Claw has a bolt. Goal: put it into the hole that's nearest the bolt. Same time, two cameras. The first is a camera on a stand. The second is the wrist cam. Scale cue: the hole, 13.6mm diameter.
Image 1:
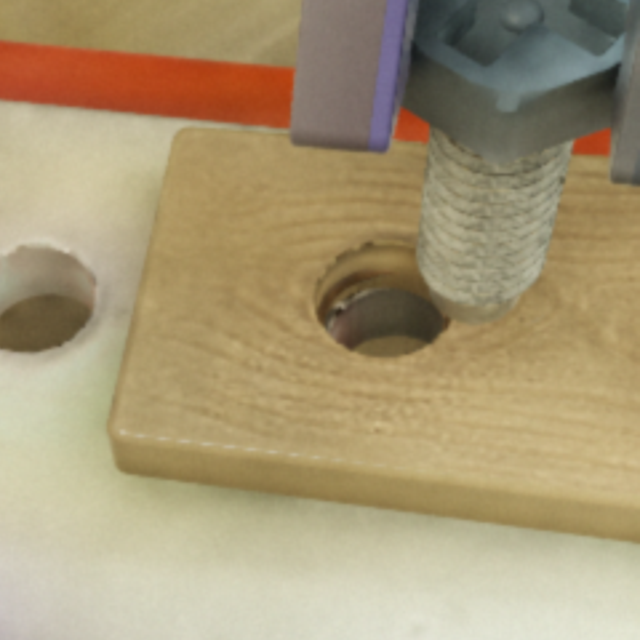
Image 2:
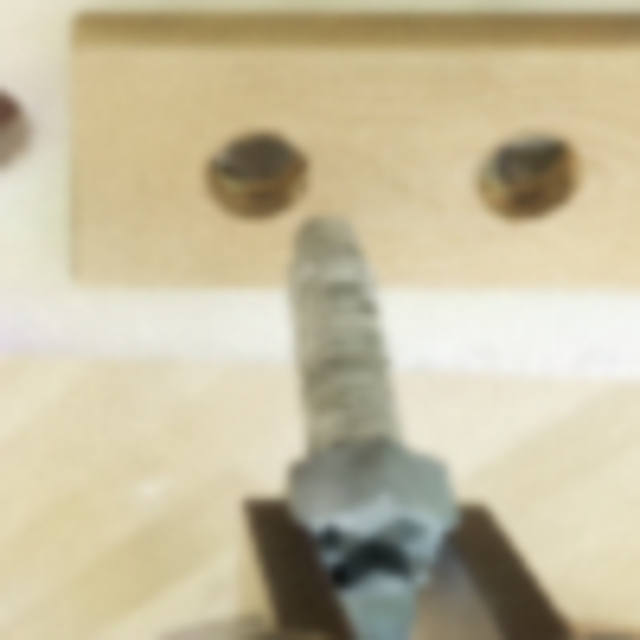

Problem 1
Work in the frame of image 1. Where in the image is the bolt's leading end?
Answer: (474, 288)

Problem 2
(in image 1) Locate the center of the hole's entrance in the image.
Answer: (384, 298)

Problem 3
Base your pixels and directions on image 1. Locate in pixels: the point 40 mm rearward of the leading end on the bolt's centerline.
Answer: (511, 63)

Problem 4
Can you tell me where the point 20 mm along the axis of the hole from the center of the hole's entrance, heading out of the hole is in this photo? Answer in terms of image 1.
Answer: (388, 184)

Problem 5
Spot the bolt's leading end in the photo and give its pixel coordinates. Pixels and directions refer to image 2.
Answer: (323, 235)

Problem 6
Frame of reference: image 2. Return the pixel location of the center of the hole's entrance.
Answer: (257, 178)

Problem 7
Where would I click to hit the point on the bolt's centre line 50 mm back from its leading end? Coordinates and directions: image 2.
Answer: (369, 548)

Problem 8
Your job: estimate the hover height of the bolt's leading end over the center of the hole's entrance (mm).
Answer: 8.3 mm

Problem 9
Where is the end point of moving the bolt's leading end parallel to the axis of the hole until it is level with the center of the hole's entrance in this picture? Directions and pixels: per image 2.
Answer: (318, 197)

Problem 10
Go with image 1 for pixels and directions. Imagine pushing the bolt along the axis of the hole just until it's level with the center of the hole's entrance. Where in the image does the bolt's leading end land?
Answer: (469, 332)

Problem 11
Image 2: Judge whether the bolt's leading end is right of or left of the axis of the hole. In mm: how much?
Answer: Right, 7.9 mm

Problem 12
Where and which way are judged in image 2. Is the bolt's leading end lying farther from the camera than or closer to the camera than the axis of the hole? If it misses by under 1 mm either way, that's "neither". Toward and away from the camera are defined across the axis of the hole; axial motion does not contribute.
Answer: Farther

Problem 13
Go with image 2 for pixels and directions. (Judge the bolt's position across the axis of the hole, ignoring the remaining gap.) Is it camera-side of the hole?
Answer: No.

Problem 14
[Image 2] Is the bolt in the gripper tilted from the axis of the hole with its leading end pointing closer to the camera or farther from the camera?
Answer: Closer

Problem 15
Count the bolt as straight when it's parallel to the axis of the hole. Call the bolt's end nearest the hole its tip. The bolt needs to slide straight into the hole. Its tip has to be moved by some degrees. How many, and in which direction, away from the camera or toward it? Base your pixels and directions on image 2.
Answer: 6 degrees, away from the camera.

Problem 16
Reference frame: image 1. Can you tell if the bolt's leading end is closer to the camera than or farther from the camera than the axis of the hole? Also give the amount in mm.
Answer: Closer, 3.7 mm

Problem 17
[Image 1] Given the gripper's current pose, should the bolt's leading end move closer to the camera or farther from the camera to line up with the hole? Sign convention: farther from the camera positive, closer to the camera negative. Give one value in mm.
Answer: 3.7

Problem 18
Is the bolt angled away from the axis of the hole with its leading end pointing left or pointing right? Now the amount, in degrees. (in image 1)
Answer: Left, 1°

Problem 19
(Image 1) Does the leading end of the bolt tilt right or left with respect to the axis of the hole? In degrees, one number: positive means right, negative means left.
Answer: -1
